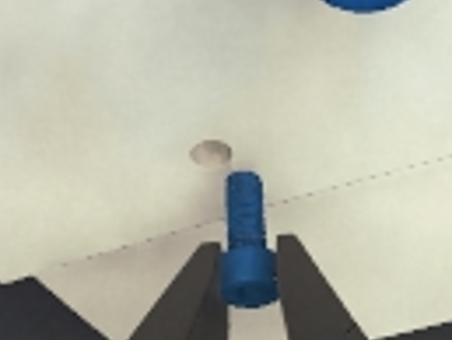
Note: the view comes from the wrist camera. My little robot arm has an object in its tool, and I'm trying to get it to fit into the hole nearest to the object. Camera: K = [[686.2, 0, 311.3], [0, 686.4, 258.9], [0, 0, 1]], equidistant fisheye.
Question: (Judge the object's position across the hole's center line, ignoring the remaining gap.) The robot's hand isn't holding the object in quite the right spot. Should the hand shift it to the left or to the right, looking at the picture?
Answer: It should shift it to the left.
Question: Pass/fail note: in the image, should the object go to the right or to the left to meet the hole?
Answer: To the left
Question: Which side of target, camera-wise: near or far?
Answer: Far.
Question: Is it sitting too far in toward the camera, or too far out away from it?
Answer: Too far out away from it
